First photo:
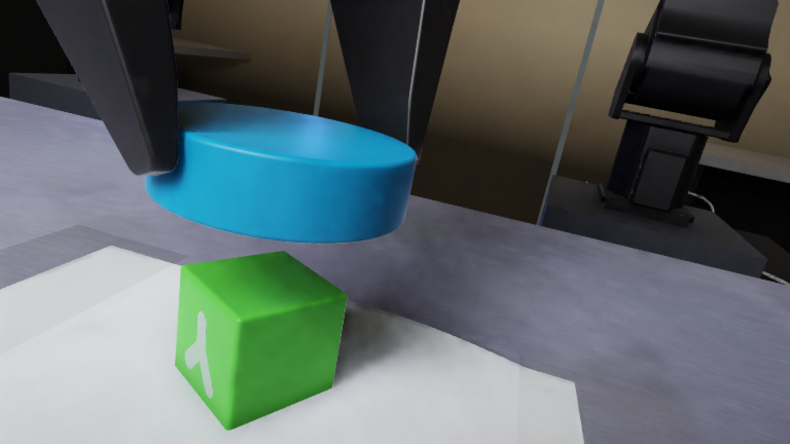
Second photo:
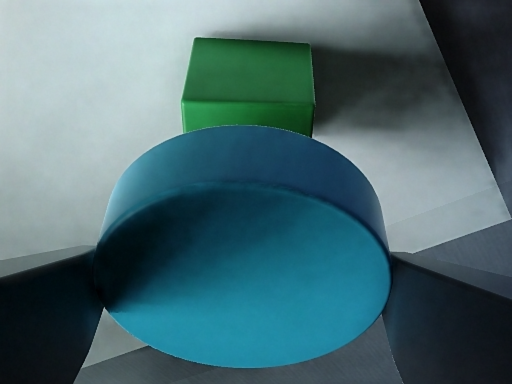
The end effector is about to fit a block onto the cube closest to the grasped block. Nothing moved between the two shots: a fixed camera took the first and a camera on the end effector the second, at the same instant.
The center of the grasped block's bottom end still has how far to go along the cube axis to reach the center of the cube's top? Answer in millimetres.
19.7 mm
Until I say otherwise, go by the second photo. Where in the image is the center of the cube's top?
(247, 155)
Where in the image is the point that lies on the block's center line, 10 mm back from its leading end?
(243, 272)
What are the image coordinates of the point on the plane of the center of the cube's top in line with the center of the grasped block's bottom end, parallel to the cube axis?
(248, 164)
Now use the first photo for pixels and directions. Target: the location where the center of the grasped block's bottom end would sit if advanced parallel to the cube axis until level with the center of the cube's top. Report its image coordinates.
(271, 283)
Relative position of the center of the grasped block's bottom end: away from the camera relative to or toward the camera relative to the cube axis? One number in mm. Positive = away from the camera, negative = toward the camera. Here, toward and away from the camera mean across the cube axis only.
-1.7
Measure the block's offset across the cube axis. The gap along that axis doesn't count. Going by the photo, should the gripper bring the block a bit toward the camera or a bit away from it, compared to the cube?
A bit away from the camera, 1.7 mm.
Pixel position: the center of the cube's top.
(265, 279)
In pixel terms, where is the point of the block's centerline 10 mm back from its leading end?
(288, 150)
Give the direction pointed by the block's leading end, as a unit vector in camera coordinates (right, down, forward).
[-0.19, 0.94, 0.30]
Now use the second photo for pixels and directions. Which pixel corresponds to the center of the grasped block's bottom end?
(245, 231)
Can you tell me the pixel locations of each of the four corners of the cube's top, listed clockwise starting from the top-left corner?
(178, 100), (317, 104), (306, 203), (187, 200)
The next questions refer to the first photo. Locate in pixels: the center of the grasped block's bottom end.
(282, 197)
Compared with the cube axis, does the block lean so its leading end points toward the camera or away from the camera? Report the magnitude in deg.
0°
